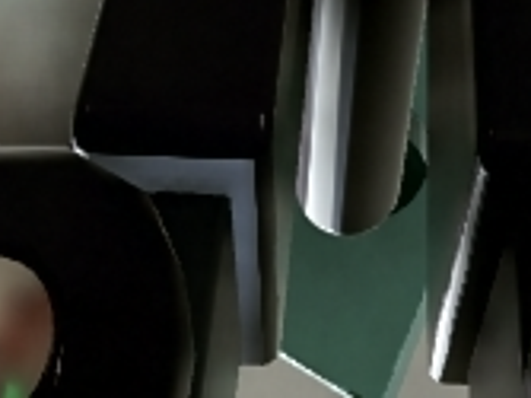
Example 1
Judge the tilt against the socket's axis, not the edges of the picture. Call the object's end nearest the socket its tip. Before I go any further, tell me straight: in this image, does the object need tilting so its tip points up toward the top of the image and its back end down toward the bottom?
Yes
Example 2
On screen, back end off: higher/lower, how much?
Higher, 13.7°
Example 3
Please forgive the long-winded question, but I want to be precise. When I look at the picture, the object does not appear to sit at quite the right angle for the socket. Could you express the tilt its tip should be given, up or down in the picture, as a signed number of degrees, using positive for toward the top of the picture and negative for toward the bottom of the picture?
+13.7°
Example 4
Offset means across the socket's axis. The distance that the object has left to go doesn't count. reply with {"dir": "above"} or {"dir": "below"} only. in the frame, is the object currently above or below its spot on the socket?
{"dir": "below"}
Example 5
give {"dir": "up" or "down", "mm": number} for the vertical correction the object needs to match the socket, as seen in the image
{"dir": "up", "mm": 6.1}
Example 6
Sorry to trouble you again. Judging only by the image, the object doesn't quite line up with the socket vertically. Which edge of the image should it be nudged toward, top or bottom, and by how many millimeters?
Top, 6.1 mm
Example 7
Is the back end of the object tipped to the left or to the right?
right
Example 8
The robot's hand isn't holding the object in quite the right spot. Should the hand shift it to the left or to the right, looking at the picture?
It should shift it to the right.
